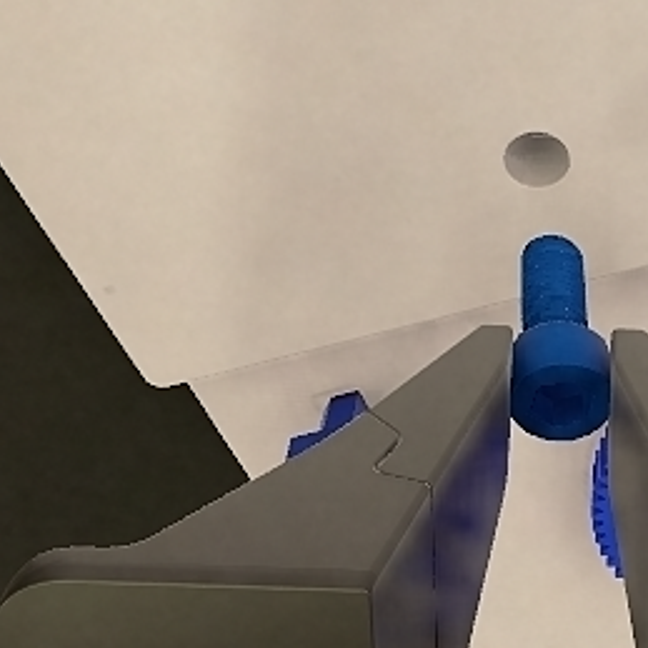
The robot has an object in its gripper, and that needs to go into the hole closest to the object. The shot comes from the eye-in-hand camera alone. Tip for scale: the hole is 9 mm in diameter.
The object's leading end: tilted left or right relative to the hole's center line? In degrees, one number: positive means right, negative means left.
-4
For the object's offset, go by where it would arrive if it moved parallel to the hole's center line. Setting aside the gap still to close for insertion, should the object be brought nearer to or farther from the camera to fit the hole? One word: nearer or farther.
nearer
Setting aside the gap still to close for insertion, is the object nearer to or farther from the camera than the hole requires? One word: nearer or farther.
farther
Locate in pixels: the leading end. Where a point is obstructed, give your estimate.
(552, 258)
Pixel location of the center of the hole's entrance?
(536, 160)
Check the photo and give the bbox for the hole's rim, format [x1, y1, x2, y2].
[505, 133, 568, 187]
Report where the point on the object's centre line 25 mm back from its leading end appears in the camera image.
(559, 386)
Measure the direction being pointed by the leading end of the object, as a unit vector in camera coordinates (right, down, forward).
[-0.03, -0.61, 0.79]
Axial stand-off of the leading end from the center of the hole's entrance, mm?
21 mm
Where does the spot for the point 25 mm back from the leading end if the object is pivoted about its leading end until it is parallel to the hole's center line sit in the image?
(543, 385)
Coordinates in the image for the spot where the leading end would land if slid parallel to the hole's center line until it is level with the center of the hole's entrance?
(558, 169)
